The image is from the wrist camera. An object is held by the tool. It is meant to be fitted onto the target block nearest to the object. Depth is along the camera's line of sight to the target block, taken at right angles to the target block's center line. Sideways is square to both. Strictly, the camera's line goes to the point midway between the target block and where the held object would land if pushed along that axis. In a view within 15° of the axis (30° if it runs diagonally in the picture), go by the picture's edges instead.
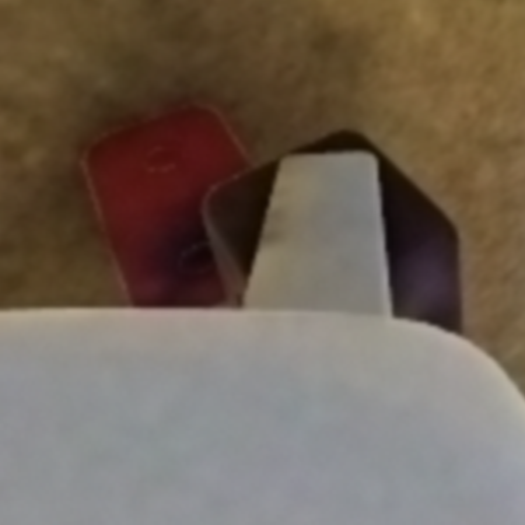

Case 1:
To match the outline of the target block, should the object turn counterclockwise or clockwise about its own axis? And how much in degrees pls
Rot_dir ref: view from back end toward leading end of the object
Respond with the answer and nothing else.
clockwise, 1°

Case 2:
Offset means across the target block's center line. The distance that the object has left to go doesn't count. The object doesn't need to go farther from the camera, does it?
Yes, it does.

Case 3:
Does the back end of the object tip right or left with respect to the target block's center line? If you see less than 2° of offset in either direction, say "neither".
right

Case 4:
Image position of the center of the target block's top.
(201, 260)

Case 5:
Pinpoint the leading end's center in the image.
(288, 215)

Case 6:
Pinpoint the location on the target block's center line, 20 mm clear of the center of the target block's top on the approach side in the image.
(234, 333)

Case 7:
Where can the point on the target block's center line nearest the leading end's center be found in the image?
(206, 272)

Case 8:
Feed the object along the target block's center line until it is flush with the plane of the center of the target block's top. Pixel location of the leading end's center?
(281, 205)
